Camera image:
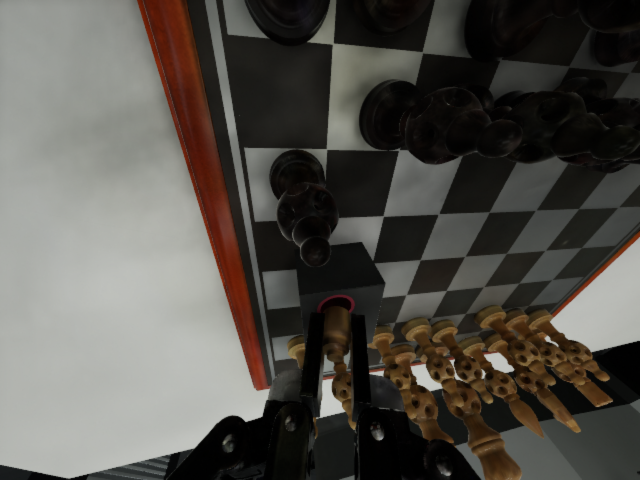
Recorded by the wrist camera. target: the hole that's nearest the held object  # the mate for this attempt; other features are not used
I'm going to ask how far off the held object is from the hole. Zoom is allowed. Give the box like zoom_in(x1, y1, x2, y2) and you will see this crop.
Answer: zoom_in(290, 270, 390, 370)
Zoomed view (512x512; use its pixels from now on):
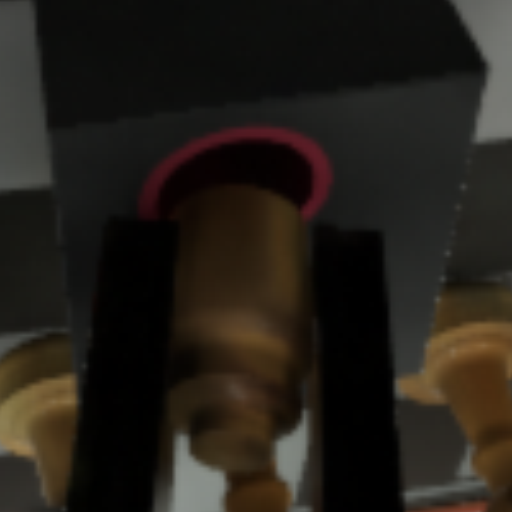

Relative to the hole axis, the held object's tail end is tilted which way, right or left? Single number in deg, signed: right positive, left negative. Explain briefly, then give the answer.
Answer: Leading end at [238, 224]
20 mm back along its center line: [232, 415]
If it were straight, that would be at [288, 411]
The difference has a component of 54.7 px left
At about 11.09 px/mm, that's 54.7 / 11.09 = 4.9 mm
Its tail end leans asin(4.9 / 20) = 14° that way, so its leading end points right
So: -14

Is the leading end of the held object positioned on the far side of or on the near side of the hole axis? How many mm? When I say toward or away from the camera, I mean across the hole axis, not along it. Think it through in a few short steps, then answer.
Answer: Leading end at [238, 224], hole at [235, 194]
Gap along the axis ≈ 2.0 mm
Pushed straight in, it lands at [233, 208]
Its miss has a component of 12.9 px to the far side
Scale that way ≈ 5.83 px/mm
Offset = 12.9 / 5.83 = 2.2 mm
So: far side, 2.2 mm

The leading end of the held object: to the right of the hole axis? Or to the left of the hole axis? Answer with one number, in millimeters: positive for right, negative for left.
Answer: -0.6
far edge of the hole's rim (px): [248, 241]
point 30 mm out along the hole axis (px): [316, 490]
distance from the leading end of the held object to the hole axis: 2.3 mm
